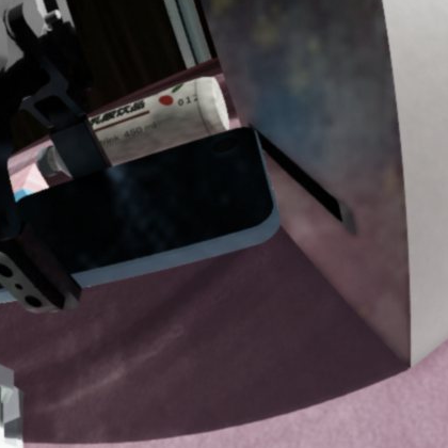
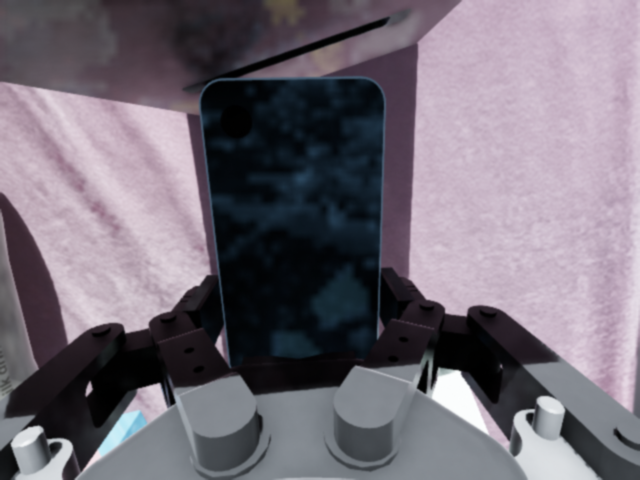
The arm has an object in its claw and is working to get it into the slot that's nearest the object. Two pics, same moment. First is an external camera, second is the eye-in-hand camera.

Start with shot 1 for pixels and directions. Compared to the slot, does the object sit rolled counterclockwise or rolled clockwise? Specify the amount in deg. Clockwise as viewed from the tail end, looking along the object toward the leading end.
clockwise, 3 deg
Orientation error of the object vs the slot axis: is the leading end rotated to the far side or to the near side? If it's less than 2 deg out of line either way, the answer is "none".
near side
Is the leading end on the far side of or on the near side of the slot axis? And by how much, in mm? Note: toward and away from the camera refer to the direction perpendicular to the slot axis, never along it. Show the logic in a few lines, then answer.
Shot 1: leading end at (267, 168), slot at (289, 167)
Shot 2: leading end at (292, 78), slot at (294, 53)
Let g be the gap along the axis, d the offset away from shot 1's camera, and s the offset downward in shot 1
s ≈ -3.6 mm
In shot 1 it looks 8.4 mm out along the axis: 0.97 g + 0.26 d = 8.4
In shot 2 it looks -3.4 mm across the axis (right is positive): -0.83 d + 0.55 s = -3.4
Solving: g = 8.2 mm, d = 1.7 mm
Answer: far side, 1.7 mm
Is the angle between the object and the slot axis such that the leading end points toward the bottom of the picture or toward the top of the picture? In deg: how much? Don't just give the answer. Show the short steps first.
Leading end at (267, 168)
50 mm back along its center line: (153, 202)
If it were straight, that would be at (155, 224)
The difference has a component of 21.7 px toward the top of the picture
At about 2.51 px/mm, that's 21.7 / 2.51 = 8.6 mm
Its tail end leans asin(8.6 / 50) = 10° that way, so its leading end points toward the bottom of the picture
Answer: down, 10 deg
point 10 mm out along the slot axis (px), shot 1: (268, 178)
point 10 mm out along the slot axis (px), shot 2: (302, 81)
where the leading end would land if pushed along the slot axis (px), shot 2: (284, 55)
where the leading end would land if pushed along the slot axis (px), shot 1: (284, 160)
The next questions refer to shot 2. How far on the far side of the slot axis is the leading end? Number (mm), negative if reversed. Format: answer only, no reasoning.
-2.0
